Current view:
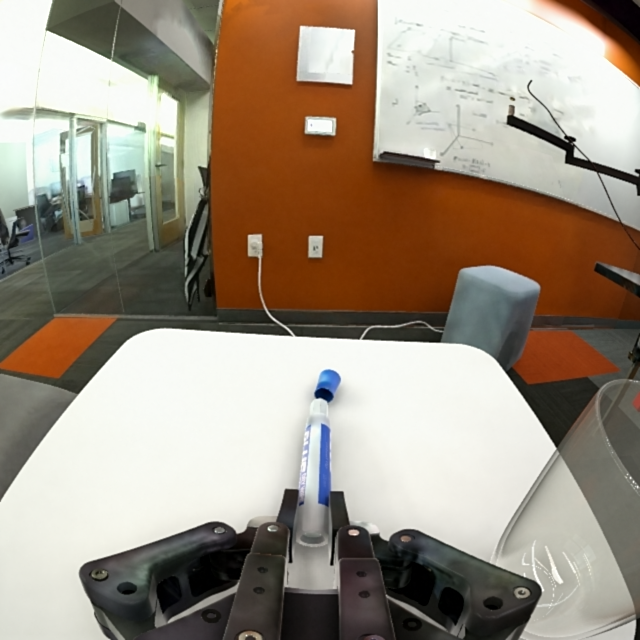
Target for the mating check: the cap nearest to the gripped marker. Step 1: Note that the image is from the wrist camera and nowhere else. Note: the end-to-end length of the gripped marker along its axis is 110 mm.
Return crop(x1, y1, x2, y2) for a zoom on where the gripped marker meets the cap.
crop(250, 340, 350, 440)
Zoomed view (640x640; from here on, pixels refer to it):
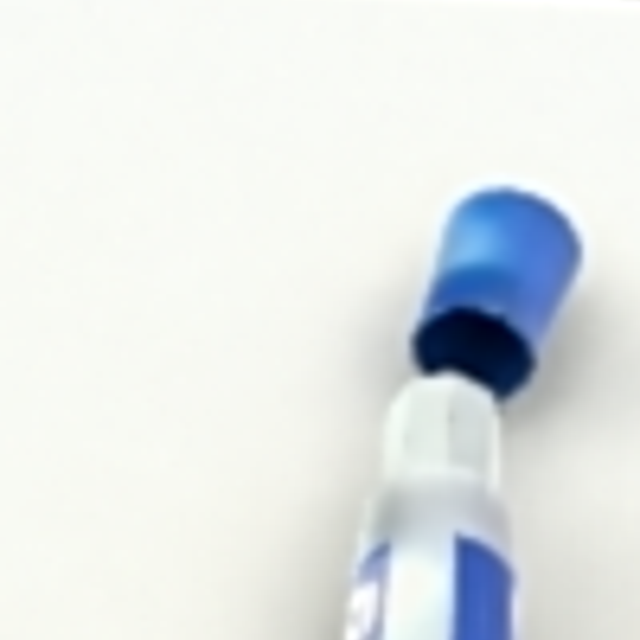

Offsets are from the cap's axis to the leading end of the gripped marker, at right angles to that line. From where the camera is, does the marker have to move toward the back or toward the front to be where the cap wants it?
back

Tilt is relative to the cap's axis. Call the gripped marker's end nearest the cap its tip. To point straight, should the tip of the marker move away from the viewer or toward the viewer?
toward

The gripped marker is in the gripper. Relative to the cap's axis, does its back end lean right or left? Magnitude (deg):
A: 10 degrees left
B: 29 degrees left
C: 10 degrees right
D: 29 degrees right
C

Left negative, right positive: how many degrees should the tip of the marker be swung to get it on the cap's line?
10°
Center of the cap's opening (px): (472, 353)
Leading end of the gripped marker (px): (444, 418)
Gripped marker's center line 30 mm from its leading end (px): (435, 589)
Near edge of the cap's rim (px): (488, 311)
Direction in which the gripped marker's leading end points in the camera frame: [0.03, -0.36, 0.93]
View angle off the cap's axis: 40 degrees
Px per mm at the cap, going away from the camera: 6.2
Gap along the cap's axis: 17.1 mm
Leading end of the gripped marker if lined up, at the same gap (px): (439, 442)
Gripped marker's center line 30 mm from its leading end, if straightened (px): (375, 598)
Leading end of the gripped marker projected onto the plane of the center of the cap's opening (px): (477, 330)
